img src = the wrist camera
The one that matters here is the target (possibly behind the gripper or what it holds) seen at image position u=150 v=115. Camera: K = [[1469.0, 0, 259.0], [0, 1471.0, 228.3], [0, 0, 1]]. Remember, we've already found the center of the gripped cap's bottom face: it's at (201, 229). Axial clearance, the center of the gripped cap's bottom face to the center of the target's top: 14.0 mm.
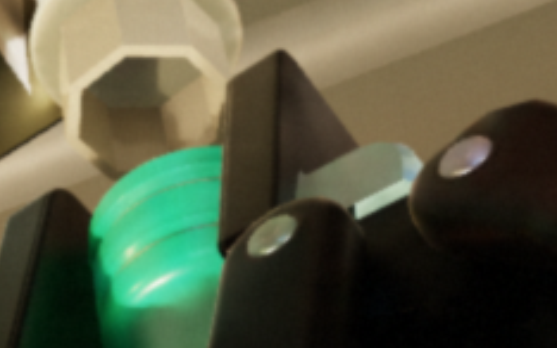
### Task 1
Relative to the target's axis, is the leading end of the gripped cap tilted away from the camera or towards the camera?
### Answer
Towards
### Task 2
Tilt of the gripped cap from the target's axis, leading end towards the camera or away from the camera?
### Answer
Towards
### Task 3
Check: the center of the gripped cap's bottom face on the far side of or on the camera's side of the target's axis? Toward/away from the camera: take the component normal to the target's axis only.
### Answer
Far side
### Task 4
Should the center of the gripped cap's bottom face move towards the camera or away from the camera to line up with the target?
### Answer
Towards
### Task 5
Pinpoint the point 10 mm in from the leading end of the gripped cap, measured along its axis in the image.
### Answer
(215, 295)
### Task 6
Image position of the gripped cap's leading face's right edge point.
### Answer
(313, 207)
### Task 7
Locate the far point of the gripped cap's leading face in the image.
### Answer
(215, 304)
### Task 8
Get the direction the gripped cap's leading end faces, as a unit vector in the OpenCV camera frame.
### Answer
[-0.17, -0.70, 0.69]
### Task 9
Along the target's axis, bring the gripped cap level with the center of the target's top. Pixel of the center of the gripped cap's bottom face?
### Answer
(185, 153)
